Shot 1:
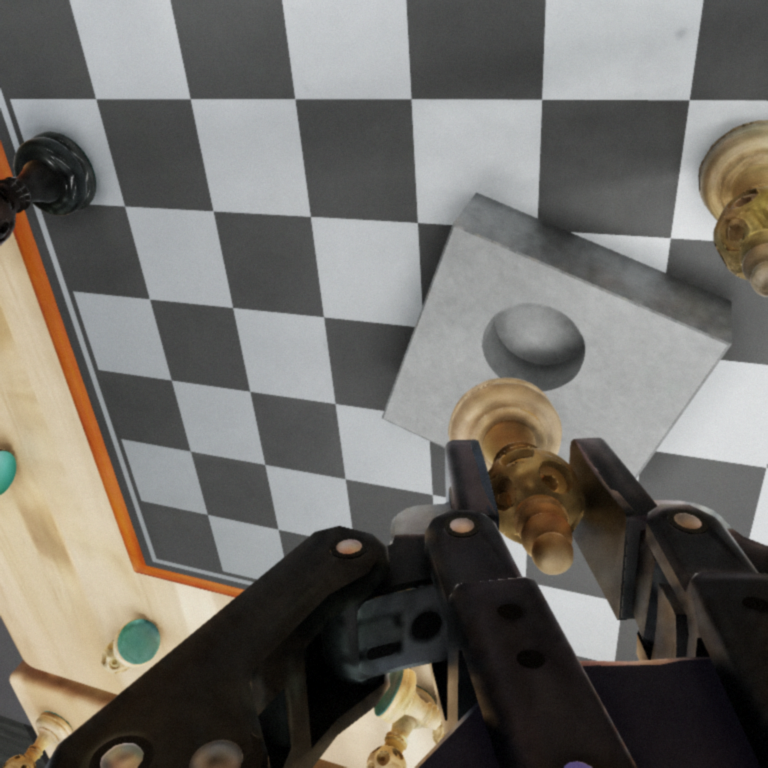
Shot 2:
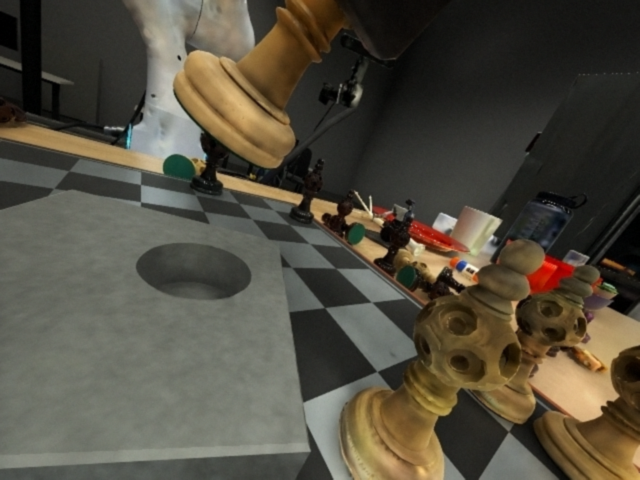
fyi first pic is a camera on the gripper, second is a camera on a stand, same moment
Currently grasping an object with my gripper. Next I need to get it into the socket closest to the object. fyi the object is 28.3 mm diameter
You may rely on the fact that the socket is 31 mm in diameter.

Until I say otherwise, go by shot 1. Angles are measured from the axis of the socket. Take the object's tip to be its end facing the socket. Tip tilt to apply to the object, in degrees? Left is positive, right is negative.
-15°
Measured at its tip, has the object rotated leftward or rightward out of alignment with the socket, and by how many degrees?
Leftward, 15°
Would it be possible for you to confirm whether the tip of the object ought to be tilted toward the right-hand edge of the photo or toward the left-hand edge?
It ought to be tilted toward the right-hand edge.
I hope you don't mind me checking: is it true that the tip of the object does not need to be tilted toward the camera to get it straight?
No
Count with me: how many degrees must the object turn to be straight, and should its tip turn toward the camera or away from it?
20 degrees, toward the camera.
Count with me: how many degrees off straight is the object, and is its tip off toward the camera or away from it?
20 degrees, away from the camera.
